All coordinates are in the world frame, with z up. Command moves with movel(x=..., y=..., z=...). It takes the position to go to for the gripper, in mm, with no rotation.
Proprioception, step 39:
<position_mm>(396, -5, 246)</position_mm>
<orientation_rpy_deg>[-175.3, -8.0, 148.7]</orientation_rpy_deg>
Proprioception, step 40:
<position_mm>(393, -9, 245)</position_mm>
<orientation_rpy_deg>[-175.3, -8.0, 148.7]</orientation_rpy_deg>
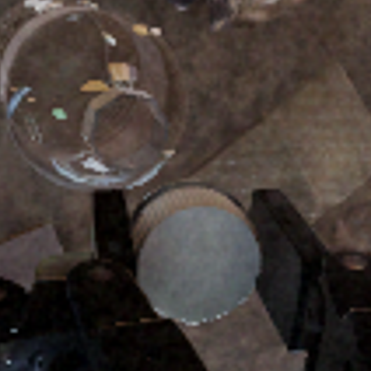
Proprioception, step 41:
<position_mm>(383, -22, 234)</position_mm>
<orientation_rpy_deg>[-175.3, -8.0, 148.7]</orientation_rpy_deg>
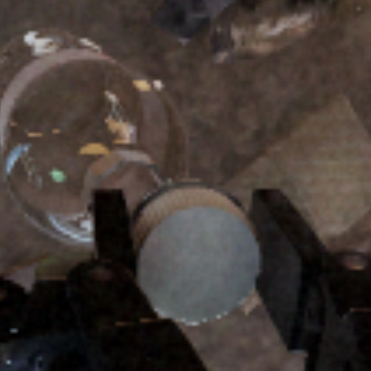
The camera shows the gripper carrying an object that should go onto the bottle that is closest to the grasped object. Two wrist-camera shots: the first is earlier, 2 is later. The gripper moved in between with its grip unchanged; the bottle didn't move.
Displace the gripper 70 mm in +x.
movel(x=453, y=-22, z=234)
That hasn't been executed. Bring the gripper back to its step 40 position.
movel(x=393, y=-9, z=245)
